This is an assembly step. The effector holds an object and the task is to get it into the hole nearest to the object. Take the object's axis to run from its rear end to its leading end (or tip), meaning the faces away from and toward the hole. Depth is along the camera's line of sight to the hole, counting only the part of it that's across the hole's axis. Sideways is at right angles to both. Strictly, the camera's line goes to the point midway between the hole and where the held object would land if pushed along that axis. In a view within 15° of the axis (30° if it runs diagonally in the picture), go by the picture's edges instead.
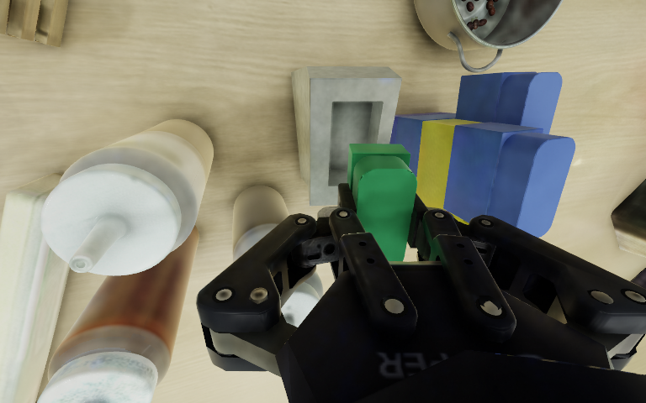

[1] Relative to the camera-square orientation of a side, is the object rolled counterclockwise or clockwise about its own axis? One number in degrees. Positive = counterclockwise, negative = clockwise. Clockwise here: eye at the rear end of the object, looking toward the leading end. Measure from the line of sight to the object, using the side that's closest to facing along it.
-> -23.5

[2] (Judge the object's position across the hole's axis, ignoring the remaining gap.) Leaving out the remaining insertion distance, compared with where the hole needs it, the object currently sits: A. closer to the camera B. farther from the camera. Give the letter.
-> B

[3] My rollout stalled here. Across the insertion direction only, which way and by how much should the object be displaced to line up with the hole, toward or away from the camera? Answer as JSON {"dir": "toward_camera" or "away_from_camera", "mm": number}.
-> {"dir": "toward_camera", "mm": 15}

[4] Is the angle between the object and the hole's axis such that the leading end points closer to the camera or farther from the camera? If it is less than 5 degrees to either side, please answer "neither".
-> farther

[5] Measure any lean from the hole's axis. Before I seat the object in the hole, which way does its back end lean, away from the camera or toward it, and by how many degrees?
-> Toward the camera, by 13.1 degrees.

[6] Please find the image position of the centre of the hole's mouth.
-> (353, 147)

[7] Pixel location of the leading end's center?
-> (370, 192)

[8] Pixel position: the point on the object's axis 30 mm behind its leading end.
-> (379, 215)

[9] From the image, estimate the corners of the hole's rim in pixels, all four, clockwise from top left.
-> (332, 101), (383, 101), (370, 184), (328, 186)

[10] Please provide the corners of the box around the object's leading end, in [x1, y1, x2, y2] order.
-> [344, 143, 402, 233]

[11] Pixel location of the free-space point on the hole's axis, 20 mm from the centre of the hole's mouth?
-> (359, 162)

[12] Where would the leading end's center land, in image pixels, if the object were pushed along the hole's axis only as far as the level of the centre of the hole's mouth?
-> (359, 164)
